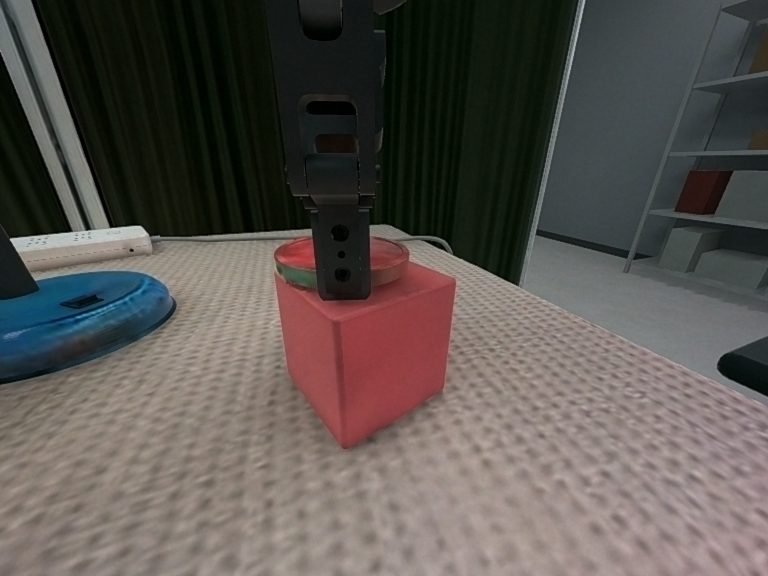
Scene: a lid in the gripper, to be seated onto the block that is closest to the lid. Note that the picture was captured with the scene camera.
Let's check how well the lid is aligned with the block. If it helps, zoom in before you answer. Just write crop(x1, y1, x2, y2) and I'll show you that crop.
crop(130, 110, 520, 500)
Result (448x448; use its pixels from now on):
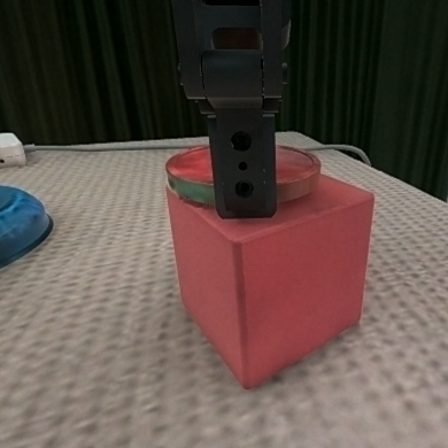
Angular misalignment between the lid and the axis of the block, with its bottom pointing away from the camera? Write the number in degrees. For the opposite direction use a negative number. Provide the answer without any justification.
0
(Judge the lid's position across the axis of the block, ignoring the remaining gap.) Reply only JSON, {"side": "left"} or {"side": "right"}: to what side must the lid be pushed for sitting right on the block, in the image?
{"side": "right"}
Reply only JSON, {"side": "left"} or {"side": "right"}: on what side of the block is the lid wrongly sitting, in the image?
{"side": "left"}
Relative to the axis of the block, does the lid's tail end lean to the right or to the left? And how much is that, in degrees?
1 degree right
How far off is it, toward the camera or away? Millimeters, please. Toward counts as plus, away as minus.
-9 mm
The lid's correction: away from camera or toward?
Toward the camera.
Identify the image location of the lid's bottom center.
(245, 176)
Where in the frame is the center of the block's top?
(266, 187)
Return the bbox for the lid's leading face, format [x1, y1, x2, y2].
[167, 157, 319, 206]
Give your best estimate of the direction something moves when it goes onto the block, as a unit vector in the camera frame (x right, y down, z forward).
[-0.01, 0.92, 0.39]
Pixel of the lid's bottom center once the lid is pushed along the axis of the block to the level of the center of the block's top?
(246, 181)
